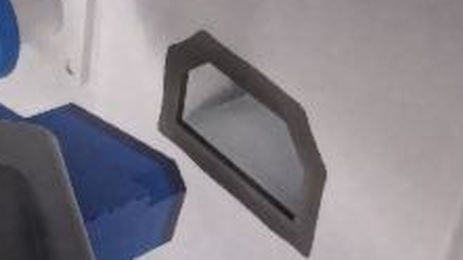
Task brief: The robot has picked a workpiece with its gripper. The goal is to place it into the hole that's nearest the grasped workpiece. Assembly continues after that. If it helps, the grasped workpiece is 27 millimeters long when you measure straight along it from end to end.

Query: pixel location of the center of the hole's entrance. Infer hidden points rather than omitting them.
(238, 131)
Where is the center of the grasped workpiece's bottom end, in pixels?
(113, 165)
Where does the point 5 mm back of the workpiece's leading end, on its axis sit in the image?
(80, 178)
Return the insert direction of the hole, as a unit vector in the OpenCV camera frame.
[0.82, -0.30, 0.49]
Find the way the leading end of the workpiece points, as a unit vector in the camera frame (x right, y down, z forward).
[0.62, -0.21, 0.76]
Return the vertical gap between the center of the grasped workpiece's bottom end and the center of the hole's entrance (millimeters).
13.4 mm
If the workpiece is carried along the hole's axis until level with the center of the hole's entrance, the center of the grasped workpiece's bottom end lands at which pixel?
(219, 122)
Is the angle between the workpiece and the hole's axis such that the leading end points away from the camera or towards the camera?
away
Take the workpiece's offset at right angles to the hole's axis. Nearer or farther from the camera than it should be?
farther
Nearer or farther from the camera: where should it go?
nearer
